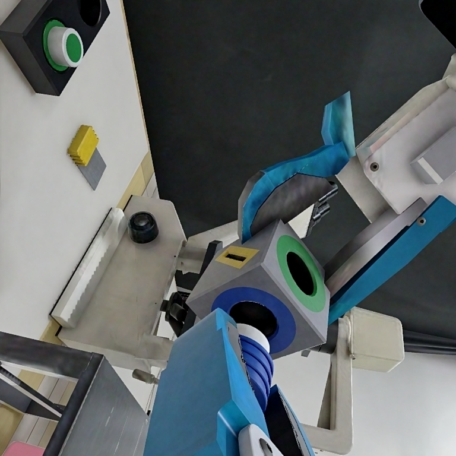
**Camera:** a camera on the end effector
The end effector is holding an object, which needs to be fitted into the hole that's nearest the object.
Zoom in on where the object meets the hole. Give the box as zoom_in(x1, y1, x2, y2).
zoom_in(200, 280, 300, 380)
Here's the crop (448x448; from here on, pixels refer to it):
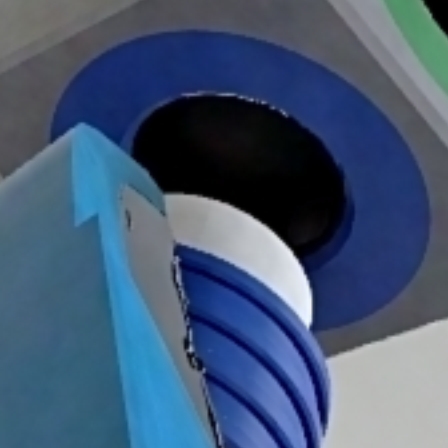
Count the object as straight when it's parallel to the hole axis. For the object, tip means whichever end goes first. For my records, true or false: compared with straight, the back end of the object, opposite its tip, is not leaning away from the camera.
True
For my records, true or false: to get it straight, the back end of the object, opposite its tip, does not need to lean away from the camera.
False
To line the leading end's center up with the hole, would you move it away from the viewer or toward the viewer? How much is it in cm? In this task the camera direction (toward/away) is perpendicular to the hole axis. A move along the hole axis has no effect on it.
Away, 0.03 cm
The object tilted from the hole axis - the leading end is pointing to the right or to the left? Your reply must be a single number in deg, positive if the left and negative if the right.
+1
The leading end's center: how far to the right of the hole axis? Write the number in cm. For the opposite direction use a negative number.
-0.03
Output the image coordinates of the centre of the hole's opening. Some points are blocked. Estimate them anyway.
(233, 189)
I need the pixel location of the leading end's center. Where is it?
(198, 282)
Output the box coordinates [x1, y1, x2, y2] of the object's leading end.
[88, 189, 313, 370]
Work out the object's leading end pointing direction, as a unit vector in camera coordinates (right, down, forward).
[0.28, -0.41, 0.87]
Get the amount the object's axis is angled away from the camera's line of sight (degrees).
45°
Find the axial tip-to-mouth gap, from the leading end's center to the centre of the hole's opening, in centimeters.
1.90 cm
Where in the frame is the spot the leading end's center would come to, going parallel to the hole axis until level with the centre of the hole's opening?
(231, 186)
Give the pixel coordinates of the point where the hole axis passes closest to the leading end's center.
(200, 284)
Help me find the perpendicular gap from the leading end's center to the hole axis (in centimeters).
0.05 cm
